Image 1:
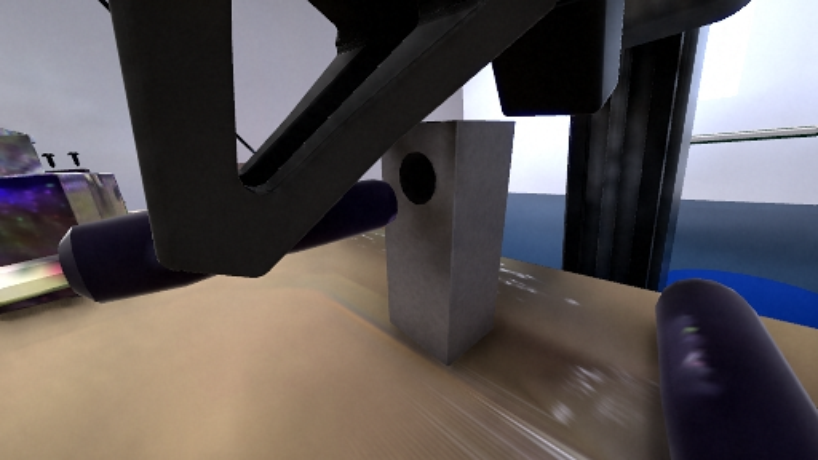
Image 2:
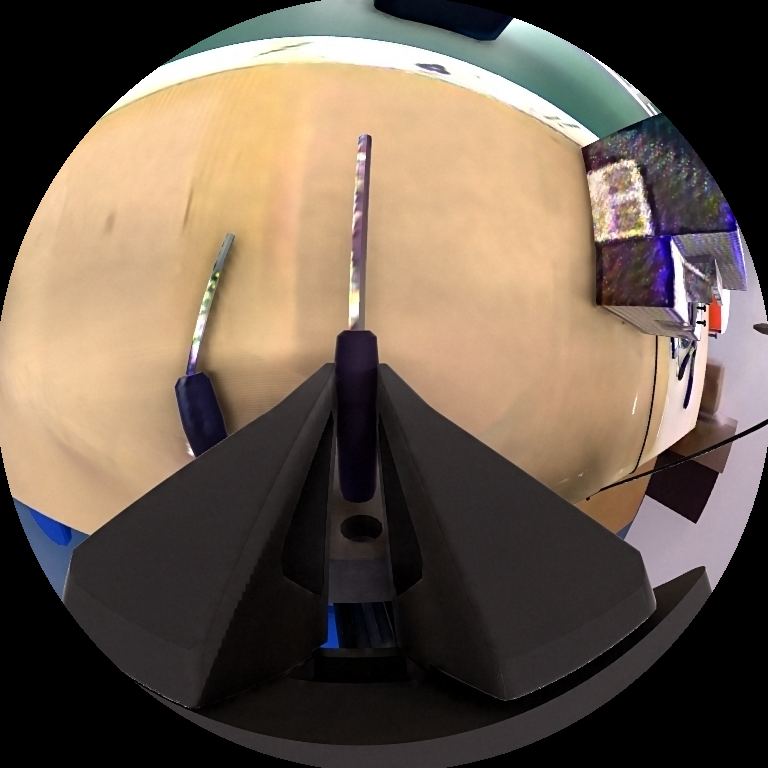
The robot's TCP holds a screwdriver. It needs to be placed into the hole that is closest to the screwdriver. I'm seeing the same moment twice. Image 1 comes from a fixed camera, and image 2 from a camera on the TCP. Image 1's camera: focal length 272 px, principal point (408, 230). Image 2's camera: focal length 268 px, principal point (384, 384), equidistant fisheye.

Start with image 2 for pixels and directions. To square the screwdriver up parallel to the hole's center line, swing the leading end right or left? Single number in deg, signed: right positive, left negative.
0

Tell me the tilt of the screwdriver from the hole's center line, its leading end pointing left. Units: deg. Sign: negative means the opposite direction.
0

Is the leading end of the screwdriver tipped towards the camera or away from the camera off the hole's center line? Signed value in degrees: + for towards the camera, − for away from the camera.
1

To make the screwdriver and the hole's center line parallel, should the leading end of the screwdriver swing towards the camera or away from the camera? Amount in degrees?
1° away

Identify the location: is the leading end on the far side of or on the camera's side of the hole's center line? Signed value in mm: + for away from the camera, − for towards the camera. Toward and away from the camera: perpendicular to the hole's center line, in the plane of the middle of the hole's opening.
5
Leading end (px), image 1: (387, 201)
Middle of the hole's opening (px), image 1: (416, 178)
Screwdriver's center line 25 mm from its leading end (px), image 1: (294, 223)
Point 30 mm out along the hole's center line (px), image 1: (318, 195)
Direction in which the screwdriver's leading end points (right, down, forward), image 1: [0.74, -0.25, 0.62]
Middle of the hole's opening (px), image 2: (361, 527)
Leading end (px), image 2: (358, 495)
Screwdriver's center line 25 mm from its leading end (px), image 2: (356, 430)
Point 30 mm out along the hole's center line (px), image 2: (359, 455)
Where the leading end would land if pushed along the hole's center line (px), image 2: (359, 519)
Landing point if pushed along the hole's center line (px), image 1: (417, 194)

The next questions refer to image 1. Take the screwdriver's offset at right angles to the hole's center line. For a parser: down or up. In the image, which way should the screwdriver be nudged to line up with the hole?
up

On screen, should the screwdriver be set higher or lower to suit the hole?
higher

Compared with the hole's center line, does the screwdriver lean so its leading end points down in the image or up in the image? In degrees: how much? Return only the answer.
1° up
